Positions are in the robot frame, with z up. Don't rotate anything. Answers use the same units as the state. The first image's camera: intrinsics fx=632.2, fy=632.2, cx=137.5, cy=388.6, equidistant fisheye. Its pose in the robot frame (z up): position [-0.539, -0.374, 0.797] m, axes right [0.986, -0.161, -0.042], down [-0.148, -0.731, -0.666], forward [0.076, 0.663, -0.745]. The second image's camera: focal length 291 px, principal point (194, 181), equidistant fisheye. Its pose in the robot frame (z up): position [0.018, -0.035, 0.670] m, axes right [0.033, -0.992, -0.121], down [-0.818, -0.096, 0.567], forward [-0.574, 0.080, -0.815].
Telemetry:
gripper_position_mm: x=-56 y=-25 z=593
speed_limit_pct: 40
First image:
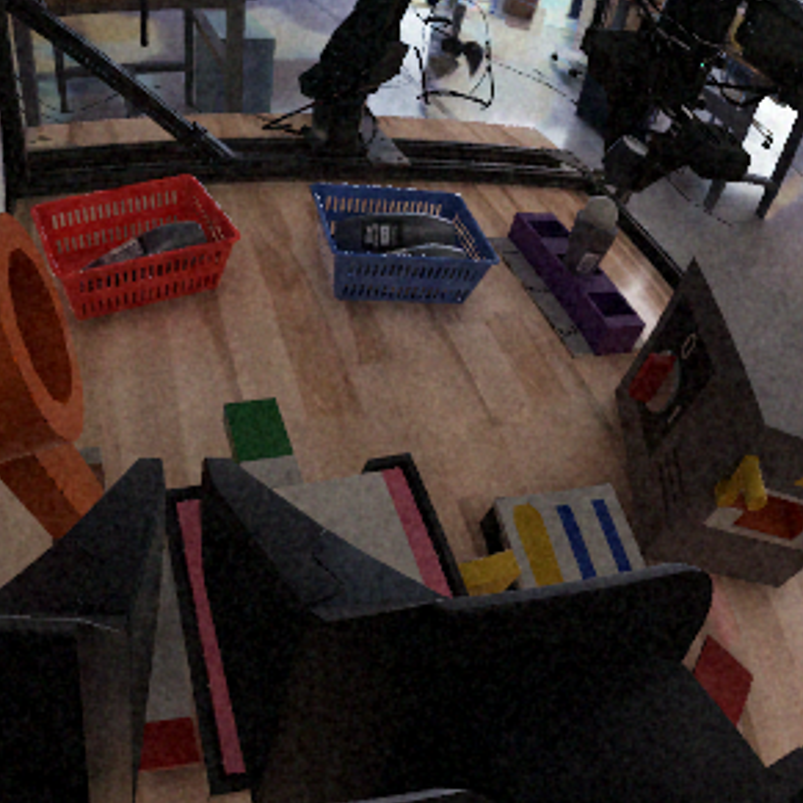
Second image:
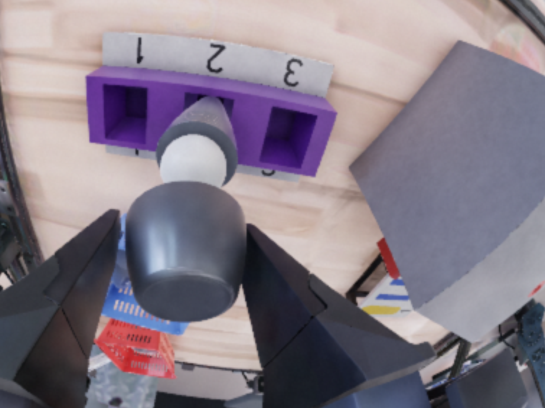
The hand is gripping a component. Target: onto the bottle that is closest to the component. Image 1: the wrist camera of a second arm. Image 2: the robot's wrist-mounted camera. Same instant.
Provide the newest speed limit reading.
40%
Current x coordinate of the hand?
-56 mm
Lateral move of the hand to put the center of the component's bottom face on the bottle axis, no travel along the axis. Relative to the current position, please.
x=-3 y=3 z=0
